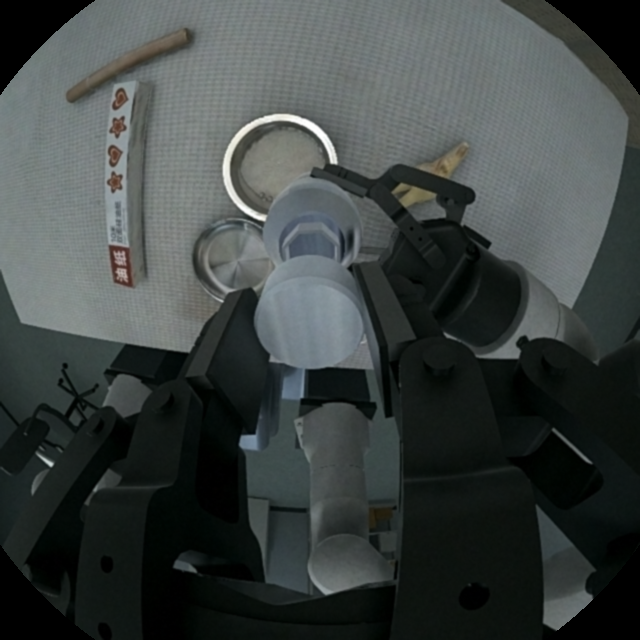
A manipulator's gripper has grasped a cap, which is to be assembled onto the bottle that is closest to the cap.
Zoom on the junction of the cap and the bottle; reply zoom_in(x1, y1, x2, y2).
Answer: zoom_in(230, 180, 430, 380)
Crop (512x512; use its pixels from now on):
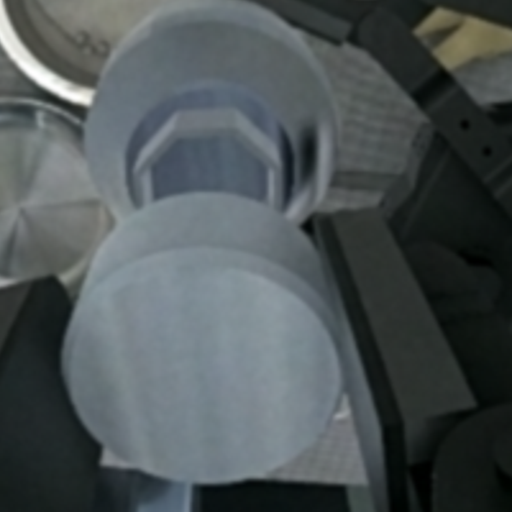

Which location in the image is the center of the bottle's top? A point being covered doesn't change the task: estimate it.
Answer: [208, 199]

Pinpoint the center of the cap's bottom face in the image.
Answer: [207, 308]

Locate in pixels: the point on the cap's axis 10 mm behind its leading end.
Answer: [205, 352]

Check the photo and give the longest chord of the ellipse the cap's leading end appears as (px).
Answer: 246

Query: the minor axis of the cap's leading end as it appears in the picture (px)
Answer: 212

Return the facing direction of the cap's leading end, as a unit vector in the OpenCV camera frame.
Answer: [0.00, -0.56, 0.83]

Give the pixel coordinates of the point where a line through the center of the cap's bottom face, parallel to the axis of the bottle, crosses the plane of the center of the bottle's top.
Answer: [209, 211]

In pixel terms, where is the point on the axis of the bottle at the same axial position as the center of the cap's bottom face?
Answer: [206, 292]

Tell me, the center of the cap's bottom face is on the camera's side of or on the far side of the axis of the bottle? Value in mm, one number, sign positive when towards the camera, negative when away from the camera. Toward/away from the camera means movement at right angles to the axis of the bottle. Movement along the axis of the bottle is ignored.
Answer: -2

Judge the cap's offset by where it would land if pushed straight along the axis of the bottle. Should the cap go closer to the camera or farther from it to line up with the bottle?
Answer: Closer

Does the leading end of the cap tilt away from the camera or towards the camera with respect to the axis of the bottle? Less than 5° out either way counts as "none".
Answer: none
